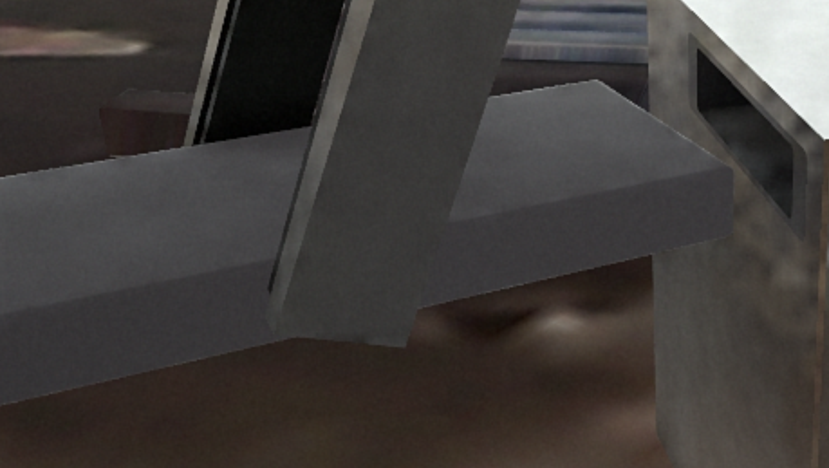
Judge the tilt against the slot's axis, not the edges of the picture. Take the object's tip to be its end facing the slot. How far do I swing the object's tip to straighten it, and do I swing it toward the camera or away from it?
11.4°, toward the camera
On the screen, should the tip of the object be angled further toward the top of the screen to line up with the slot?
No
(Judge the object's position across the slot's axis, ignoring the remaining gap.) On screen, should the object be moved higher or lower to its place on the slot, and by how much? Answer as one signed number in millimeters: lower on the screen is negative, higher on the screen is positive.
+1.9 mm
